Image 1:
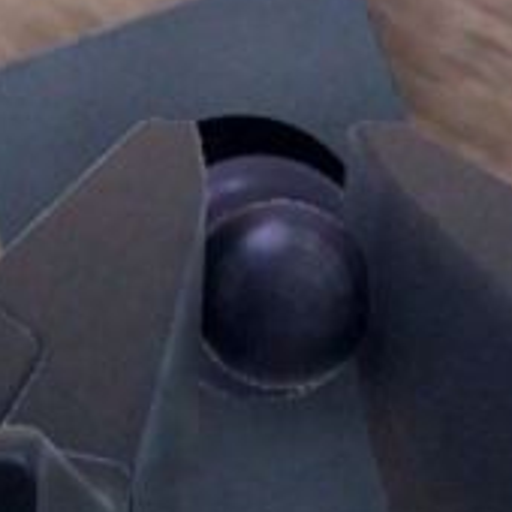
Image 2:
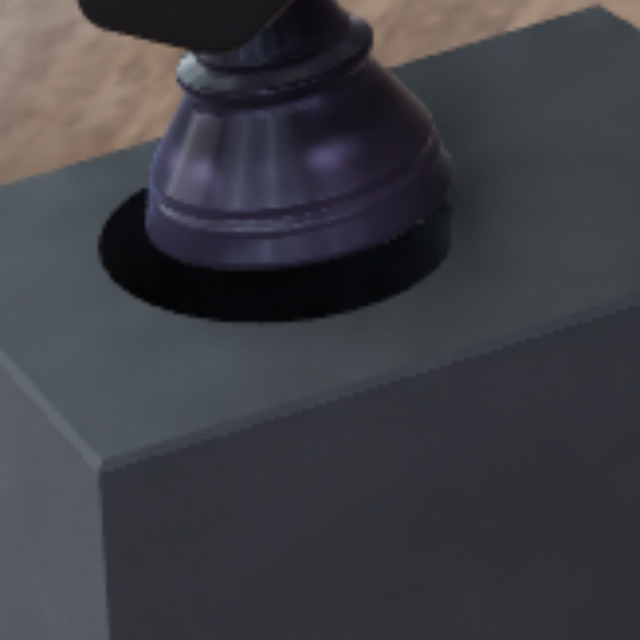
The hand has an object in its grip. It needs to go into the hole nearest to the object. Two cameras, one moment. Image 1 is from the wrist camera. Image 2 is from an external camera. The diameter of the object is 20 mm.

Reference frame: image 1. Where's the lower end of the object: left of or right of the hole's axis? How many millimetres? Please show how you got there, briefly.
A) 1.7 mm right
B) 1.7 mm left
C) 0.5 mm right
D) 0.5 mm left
Leading end at (259, 276), hole at (240, 252)
Gap along the axis ≈ 1.3 mm
Pushed straight in, it lands at (259, 274)
Its miss has a component of 19.6 px right
Scale that way ≈ 11.8 px/mm
Offset = 19.6 / 11.8 = 1.7 mm
=> A
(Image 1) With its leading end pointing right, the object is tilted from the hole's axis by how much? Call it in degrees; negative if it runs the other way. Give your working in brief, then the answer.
Leading end at (259, 276)
30 mm back along its center line: (286, 297)
If it were straight, that would be at (251, 353)
The difference has a component of 35.1 px right
At about 15.61 px/mm, that's 35.1 / 15.61 = 2.2 mm
Its back end leans asin(2.2 / 30) = 4° that way, so its leading end points left
=> -4
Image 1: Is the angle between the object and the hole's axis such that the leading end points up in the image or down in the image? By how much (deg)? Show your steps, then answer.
Leading end at (259, 276)
30 mm back along its center line: (286, 297)
If it were straight, that would be at (251, 353)
The difference has a component of 55.6 px up in the image
At about 15.91 px/mm, that's 55.6 / 15.91 = 3.5 mm
Its back end leans asin(3.5 / 30) = 7° that way, so its leading end points down in the image
=> down, 7 degrees
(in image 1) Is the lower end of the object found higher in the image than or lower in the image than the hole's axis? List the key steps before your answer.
Leading end at (259, 276), hole at (240, 252)
Gap along the axis ≈ 1.3 mm
Pushed straight in, it lands at (259, 274)
Its miss has a component of 21.5 px down in the image
Scale that way ≈ 11.99 px/mm
Offset = 21.5 / 11.99 = 1.8 mm
=> lower
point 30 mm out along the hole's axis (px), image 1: (225, 321)
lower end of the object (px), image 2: (297, 200)
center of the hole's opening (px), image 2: (273, 233)
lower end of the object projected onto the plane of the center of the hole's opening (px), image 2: (297, 218)
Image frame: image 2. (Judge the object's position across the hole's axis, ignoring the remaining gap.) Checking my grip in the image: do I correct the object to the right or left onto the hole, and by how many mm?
Left, 1.5 mm
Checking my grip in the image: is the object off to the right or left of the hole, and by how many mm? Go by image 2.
Right, 1.5 mm
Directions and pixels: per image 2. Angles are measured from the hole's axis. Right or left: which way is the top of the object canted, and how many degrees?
Left, 7 degrees
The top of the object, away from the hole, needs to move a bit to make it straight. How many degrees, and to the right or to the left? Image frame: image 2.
7° to the right
